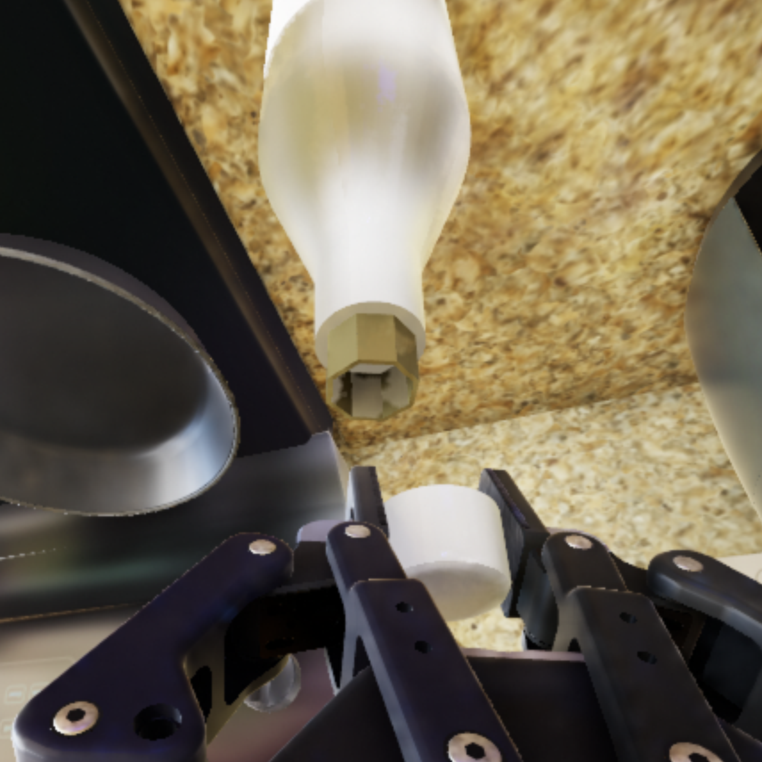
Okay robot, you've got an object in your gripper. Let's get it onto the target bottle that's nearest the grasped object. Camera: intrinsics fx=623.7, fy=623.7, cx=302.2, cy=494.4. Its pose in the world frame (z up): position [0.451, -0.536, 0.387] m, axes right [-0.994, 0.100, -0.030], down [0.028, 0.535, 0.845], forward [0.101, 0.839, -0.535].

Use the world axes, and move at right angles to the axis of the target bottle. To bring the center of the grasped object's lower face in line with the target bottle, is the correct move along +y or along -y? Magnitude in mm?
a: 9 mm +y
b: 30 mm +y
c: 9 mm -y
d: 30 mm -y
c
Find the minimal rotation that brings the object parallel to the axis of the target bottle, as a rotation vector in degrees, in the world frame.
[-4, 0, 0]
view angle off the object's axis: 57 degrees
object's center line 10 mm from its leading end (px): (438,558)
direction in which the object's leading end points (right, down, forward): [0.03, -0.80, 0.59]
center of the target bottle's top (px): (371,392)
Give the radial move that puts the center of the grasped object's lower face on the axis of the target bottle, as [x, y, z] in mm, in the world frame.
[14.1, -9.0, 0.0]
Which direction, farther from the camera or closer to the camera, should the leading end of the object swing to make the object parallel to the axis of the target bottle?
closer
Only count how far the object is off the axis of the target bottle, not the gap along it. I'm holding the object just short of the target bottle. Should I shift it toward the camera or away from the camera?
I should shift it toward the camera.
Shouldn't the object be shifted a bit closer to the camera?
Yes
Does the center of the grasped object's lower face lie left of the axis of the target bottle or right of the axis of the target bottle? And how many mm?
13 mm right
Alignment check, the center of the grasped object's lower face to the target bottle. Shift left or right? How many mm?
13 mm left
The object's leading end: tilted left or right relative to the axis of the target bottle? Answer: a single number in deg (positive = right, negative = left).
-1
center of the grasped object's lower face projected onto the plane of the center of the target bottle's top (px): (424,412)
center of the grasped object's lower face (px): (434,523)
